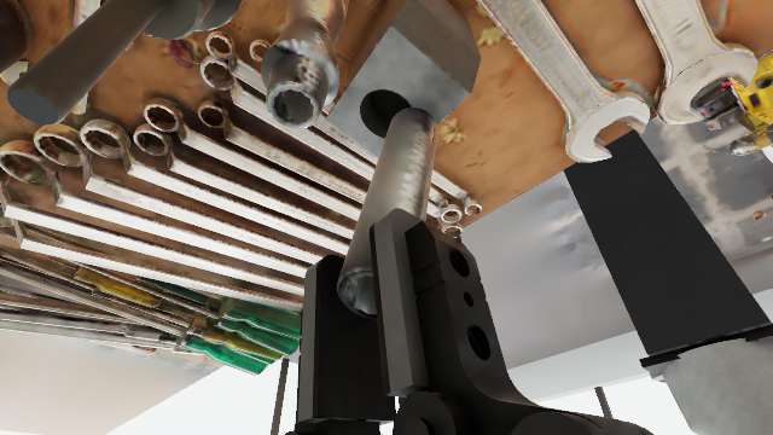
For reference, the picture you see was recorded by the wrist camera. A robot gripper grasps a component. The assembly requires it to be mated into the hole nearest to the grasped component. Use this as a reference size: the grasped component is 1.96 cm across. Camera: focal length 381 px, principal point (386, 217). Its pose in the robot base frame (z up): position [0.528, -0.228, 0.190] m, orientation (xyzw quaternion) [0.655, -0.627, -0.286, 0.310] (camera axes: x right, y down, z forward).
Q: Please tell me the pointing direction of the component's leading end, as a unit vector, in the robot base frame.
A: [-0.19, -0.18, -0.96]

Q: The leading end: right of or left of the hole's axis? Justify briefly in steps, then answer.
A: Leading end at (413, 130), hole at (386, 115)
Gap along the axis ≈ 3.4 mm
Pushed straight in, it lands at (415, 125)
Its miss has a component of 30.2 px right
Scale that way ≈ 2.42 px/mm
Offset = 30.2 / 2.42 = 12.5 mm
Final answer: right

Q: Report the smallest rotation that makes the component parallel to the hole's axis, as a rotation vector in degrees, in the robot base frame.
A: [-7, -11, 3]

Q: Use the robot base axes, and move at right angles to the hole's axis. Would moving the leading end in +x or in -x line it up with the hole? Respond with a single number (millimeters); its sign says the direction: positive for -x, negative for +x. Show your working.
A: Move right ≈ -12.5 mm, along [-0.27, -0.92, 0.29]
Move away from the camera ≈ 1.6 mm, along [-0.96, 0.26, -0.08]
x: -12.5 × -0.27 + 1.6 × -0.96 = 1.8 mm
Final answer: -1.8

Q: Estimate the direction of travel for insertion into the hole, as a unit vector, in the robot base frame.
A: [0.00, -0.30, -0.96]

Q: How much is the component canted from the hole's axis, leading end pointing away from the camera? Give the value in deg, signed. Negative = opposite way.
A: 12

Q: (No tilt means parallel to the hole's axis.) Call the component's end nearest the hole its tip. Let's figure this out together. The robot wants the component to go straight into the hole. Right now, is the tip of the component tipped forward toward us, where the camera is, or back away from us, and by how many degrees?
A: Back away from us, 12 degrees.

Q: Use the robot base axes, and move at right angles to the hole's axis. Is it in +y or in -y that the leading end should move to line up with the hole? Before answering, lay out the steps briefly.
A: Move right ≈ -12.5 mm, along [-0.27, -0.92, 0.29]
Move away from the camera ≈ 1.6 mm, along [-0.96, 0.26, -0.08]
y: -12.5 × -0.92 + 1.6 × 0.26 = 11.9 mm
Final answer: +y

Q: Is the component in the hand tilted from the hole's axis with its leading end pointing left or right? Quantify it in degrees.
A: left, 3 deg
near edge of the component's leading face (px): (423, 109)
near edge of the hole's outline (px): (396, 92)
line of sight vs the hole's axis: 37 deg
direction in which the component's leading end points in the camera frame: [0.16, -0.61, 0.78]
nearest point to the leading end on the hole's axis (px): (384, 120)
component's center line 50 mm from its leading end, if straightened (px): (376, 220)
